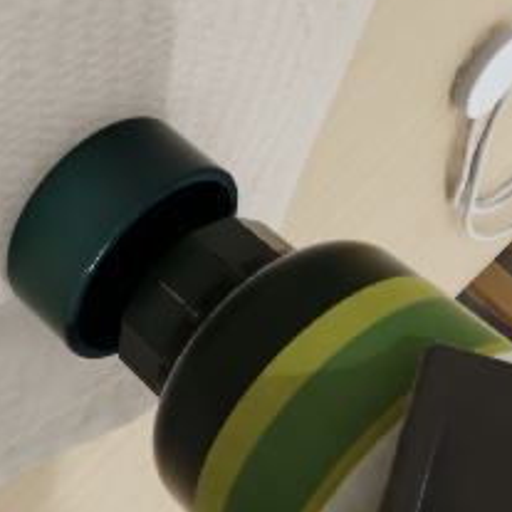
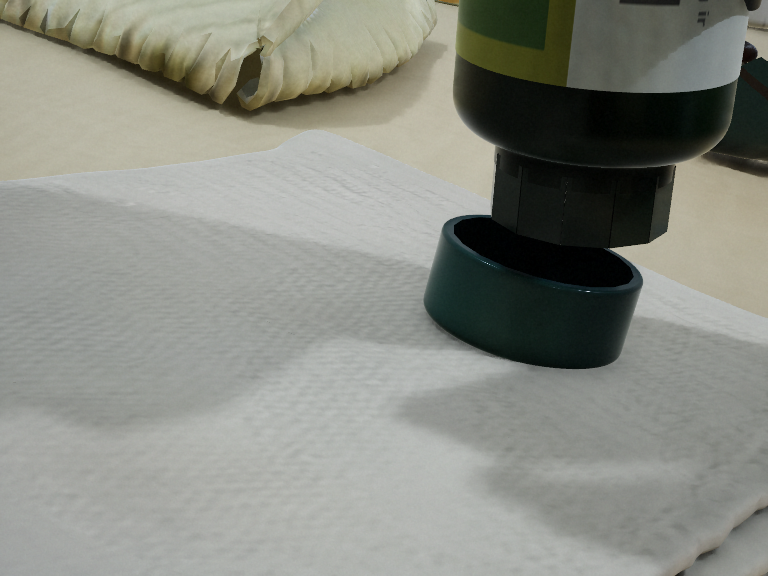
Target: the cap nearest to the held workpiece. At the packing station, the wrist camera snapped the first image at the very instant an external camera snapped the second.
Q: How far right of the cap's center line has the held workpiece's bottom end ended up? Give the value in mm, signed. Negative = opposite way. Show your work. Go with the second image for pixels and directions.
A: Leading end at (577, 217), cap at (543, 251)
Gap along the axis ≈ 7.6 mm
Pushed straight in, it lands at (566, 255)
Its miss has a component of 23.2 px right
Scale that way ≈ 5.38 px/mm
Offset = 23.2 / 5.38 = 4.3 mm
Final answer: 4.3
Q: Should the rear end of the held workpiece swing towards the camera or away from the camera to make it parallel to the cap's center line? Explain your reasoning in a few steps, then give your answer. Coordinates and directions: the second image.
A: If it were straight, the held workpiece would be seen about 75° from end-on
It's seen about 72° from end-on
Its rear end leans 75 - 72 = 3° towards the camera, so its leading end points away from the camera
Final answer: away
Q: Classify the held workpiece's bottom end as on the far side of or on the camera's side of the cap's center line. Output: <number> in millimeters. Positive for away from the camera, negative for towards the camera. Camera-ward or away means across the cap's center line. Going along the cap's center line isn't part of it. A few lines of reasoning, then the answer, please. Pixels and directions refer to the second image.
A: The second image: leading end at (577, 217), cap at (543, 251)
The first image: leading end at (198, 301), cap at (156, 268)
Let g be the gap along the axis, d the offset away from the second image's camera, and s the offset to the right in the second image
s ≈ 4.3 mm
In the second image it looks 7.8 mm out along the axis: 0.96 g + 0.28 d = 7.8
In the first image it looks -0.5 mm across the axis (down is positive): -0.95 d + 0.3 s = -0.5
Solving: g = 7.6 mm, d = 1.9 mm
Final answer: 1.9
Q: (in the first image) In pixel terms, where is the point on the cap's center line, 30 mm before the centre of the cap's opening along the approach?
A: (290, 386)
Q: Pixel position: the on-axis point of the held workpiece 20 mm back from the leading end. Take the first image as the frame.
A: (280, 374)
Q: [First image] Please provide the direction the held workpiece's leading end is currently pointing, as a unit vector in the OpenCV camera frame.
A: [-0.62, -0.57, 0.54]
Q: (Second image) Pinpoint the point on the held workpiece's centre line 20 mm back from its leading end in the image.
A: (589, 113)
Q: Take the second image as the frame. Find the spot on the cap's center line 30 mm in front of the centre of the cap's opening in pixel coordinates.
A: (587, 97)
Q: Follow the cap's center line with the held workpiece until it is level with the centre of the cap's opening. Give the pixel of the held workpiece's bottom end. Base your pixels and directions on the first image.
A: (167, 273)
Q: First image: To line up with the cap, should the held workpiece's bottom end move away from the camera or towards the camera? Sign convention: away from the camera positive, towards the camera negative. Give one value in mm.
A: -4.7
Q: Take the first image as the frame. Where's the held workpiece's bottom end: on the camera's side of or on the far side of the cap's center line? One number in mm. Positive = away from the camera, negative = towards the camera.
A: 4.7
